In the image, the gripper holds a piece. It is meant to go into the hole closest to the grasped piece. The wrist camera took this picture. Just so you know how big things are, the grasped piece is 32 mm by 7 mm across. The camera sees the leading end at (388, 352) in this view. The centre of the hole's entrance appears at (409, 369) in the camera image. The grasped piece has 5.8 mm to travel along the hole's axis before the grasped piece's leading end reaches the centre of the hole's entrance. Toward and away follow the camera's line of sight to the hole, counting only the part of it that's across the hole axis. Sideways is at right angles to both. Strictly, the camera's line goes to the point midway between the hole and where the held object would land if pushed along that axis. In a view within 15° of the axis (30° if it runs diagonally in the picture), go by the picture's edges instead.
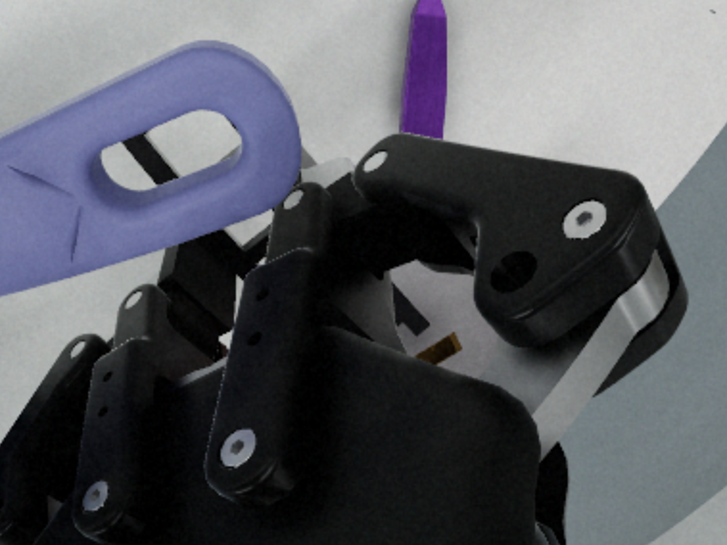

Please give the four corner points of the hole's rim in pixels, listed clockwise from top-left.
(364, 385), (449, 335), (456, 351), (368, 402)

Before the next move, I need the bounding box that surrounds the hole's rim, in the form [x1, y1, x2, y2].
[364, 335, 456, 402]

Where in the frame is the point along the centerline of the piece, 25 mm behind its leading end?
(344, 307)

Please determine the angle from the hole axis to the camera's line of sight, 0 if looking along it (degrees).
44 degrees

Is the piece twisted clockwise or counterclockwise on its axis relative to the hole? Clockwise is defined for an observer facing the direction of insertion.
Counterclockwise

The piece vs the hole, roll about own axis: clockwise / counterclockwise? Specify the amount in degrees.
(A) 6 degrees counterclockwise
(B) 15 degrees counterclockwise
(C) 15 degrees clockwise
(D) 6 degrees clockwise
B

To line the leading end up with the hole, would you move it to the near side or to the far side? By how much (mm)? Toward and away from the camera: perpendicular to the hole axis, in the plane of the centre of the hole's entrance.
Near side, 6.9 mm

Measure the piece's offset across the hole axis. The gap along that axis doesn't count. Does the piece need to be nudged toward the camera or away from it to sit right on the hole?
Toward it

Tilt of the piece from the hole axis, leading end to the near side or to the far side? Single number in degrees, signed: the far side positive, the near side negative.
-5

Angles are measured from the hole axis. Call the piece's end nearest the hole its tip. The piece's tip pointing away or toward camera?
toward

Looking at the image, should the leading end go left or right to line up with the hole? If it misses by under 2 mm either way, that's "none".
none
